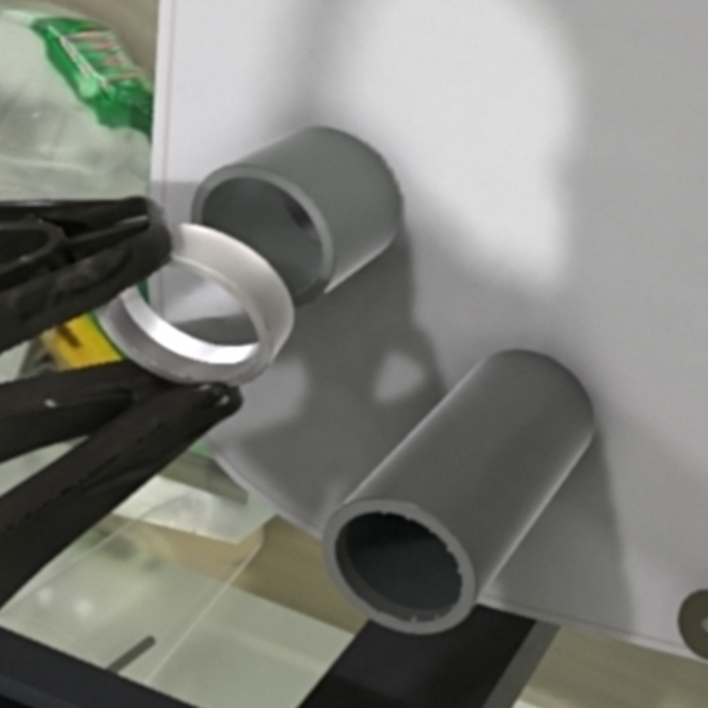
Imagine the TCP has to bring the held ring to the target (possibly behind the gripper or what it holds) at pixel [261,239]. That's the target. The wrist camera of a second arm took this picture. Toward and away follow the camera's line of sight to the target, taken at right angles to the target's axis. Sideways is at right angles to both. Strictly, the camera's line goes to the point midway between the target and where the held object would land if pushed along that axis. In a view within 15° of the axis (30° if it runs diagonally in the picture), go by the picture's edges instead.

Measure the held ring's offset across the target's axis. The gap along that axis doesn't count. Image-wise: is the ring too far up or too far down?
Too far down

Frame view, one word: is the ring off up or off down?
down

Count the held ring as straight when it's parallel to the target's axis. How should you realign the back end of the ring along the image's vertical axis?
Tilt it up

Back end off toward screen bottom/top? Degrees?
Toward screen bottom, 14.7°

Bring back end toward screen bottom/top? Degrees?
Toward screen top, 14.7°

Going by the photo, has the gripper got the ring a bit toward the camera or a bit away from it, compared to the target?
A bit toward the camera, 1 mm.
